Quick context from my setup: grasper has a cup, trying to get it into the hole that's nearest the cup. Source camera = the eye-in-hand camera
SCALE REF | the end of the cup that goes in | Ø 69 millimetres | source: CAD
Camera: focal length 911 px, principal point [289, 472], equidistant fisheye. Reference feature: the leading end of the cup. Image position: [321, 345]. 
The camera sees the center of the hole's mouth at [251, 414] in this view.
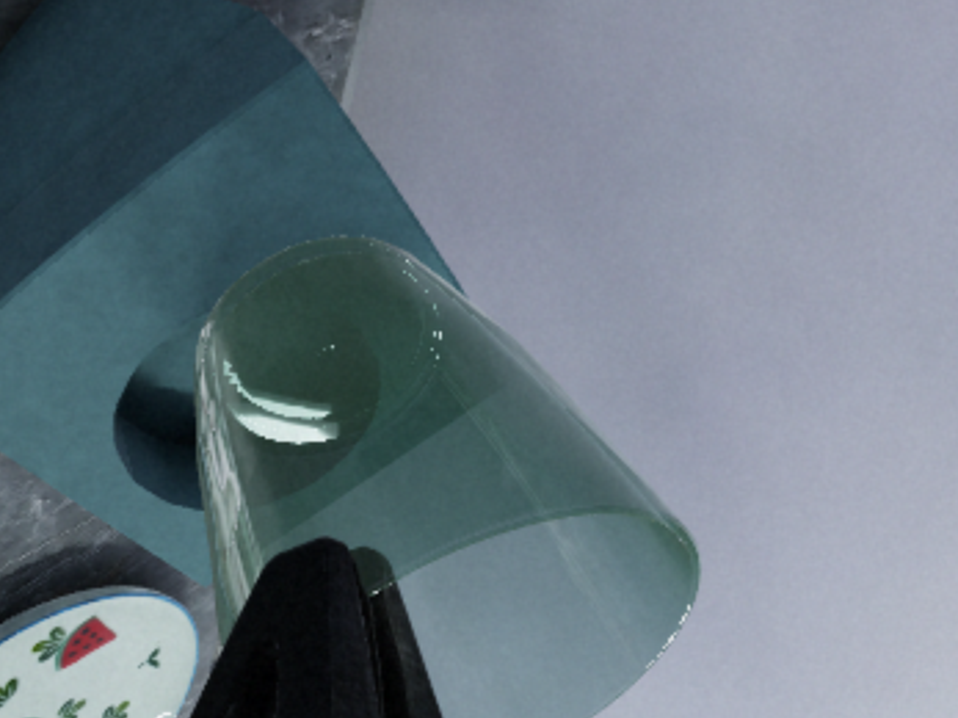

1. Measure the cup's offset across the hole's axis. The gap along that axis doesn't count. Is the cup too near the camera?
Yes
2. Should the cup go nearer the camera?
No
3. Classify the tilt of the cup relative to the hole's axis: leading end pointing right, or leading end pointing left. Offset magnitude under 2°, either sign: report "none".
none
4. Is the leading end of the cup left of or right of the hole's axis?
Right
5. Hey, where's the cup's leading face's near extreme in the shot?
[281, 246]
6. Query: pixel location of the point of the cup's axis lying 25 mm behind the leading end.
[357, 416]
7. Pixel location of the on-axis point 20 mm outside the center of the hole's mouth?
[273, 468]
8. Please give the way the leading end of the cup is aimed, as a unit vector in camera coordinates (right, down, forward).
[-0.27, -0.69, 0.67]
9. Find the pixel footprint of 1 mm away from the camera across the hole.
2.8
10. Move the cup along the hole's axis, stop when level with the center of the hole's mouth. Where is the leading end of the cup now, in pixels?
[307, 318]
